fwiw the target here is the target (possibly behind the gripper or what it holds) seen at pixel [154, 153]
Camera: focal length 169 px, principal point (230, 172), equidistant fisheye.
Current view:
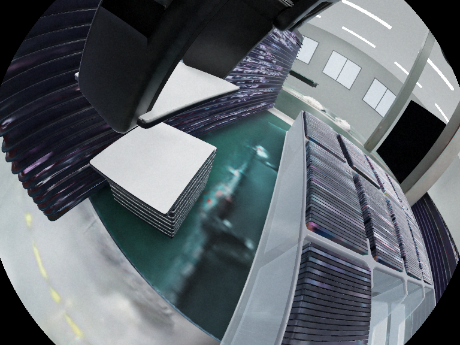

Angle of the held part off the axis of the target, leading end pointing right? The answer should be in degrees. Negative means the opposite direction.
-1.6
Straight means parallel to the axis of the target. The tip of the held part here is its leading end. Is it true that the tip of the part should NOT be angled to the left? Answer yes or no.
yes
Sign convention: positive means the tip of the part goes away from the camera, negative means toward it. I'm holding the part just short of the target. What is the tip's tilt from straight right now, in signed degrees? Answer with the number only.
1.8
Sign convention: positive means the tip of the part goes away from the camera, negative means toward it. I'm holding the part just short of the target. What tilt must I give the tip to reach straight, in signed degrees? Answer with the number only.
-1.8
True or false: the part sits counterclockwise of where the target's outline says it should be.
False.
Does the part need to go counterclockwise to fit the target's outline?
Yes
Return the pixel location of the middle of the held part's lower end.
(158, 79)
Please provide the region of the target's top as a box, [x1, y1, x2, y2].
[87, 118, 216, 216]
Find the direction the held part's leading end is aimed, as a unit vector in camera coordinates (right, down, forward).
[-0.35, 0.65, 0.67]
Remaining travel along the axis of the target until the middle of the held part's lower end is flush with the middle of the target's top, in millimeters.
35.2 mm
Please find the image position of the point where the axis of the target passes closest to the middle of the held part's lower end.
(160, 79)
